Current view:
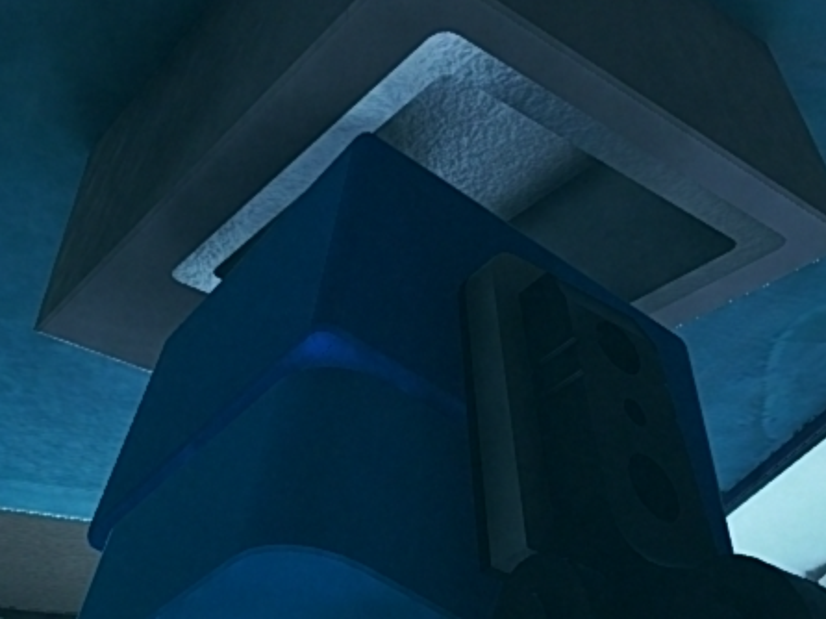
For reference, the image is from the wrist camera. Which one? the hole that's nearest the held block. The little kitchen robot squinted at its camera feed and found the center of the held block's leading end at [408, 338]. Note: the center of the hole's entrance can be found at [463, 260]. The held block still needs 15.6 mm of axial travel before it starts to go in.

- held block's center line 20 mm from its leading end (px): [396, 442]
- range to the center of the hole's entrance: 16.1 cm
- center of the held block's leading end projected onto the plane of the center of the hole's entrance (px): [405, 260]
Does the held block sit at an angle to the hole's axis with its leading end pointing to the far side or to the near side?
far side
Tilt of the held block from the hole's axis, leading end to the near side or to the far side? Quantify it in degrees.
far side, 12 degrees
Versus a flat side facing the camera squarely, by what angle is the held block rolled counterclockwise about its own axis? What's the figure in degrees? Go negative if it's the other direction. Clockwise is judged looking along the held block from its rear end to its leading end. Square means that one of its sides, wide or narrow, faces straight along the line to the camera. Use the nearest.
-33
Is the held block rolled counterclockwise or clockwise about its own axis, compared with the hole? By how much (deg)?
counterclockwise, 3 degrees
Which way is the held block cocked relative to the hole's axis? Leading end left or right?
right
